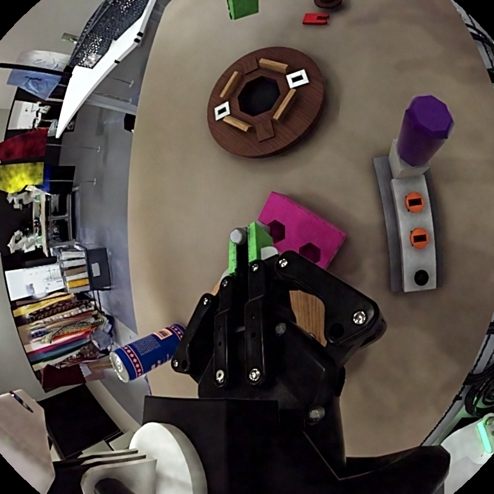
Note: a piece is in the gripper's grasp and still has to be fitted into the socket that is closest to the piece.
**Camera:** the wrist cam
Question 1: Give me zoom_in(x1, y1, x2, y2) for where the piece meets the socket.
zoom_in(210, 190, 310, 290)
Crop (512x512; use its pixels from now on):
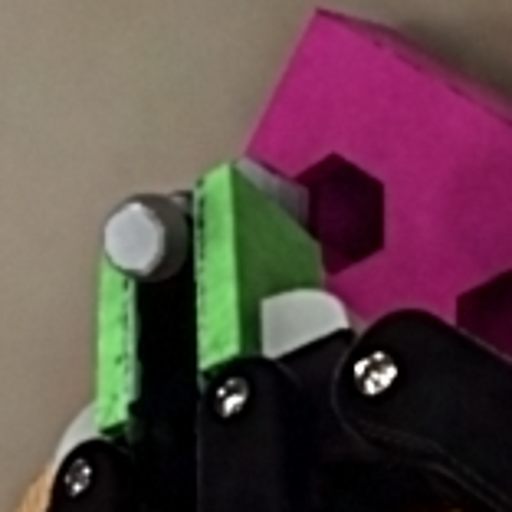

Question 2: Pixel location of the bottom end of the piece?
[258, 222]

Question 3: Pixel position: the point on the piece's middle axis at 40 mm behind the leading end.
[131, 240]

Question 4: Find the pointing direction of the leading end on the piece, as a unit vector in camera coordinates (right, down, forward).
[0.46, -0.11, 0.88]

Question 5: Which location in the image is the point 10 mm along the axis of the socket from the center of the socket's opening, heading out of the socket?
[310, 217]

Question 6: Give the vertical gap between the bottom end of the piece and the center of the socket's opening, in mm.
30 mm

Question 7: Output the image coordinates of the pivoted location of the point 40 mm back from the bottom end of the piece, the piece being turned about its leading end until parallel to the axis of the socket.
[114, 241]

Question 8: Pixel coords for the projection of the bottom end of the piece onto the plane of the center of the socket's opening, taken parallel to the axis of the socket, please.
[333, 213]

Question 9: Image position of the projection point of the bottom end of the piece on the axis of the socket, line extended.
[258, 223]

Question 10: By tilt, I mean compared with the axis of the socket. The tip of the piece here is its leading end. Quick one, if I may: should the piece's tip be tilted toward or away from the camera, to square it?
Toward

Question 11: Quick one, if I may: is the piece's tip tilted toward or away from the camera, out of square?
Away
